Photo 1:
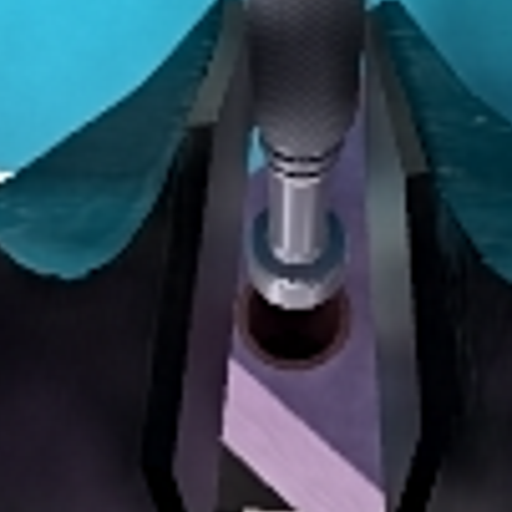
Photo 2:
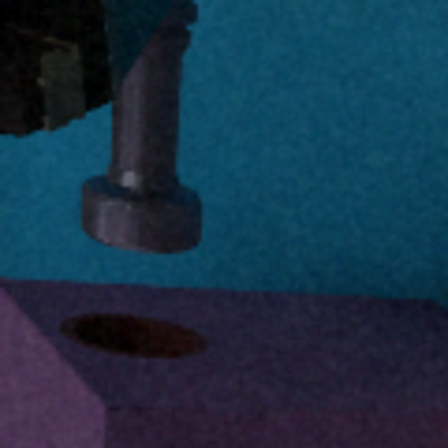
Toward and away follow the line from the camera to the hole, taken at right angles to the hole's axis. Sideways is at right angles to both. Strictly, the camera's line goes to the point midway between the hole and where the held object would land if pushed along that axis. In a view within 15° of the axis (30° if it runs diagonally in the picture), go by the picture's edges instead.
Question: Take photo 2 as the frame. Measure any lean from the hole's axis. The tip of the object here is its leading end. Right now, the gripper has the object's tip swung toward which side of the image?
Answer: Right

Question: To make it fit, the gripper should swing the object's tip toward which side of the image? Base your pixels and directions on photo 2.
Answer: Left
